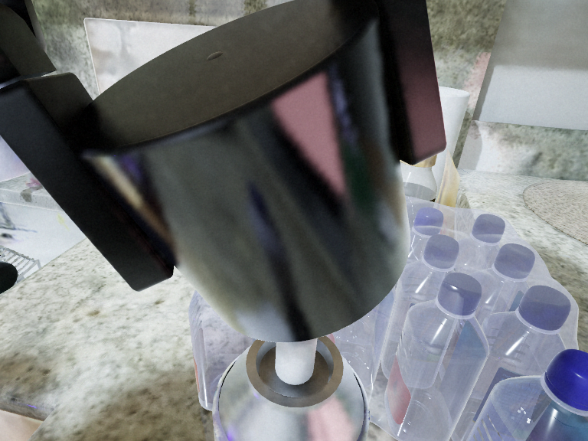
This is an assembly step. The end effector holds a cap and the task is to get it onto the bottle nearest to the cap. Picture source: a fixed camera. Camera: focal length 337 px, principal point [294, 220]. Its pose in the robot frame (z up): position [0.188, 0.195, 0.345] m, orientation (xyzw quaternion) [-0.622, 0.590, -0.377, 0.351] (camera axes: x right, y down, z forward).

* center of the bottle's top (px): [297, 327]
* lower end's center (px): [301, 244]
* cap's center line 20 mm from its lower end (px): [273, 182]
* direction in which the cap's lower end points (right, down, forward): [0.32, 0.70, 0.64]
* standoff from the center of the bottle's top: 28.3 mm
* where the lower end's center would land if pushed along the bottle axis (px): [295, 327]
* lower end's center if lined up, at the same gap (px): [304, 244]
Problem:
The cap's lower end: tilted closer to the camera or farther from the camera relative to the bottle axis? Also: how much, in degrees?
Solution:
16° farther
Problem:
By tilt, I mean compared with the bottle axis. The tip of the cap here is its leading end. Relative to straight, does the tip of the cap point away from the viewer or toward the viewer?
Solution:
away
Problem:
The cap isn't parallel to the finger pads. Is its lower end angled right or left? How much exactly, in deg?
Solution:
1° right
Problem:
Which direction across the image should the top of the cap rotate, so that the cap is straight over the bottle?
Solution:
Right
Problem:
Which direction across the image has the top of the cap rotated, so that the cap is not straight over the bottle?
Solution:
Left
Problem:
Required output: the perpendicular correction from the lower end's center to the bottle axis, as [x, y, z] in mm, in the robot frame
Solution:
[-0.1, -0.5, 0.0]
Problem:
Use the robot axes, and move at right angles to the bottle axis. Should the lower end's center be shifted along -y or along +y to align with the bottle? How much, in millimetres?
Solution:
0.5 mm -y
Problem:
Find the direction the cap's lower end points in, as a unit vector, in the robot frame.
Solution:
[0.25, -0.36, -0.90]
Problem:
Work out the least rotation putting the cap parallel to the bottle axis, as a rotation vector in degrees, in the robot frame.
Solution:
[21, 15, 0]
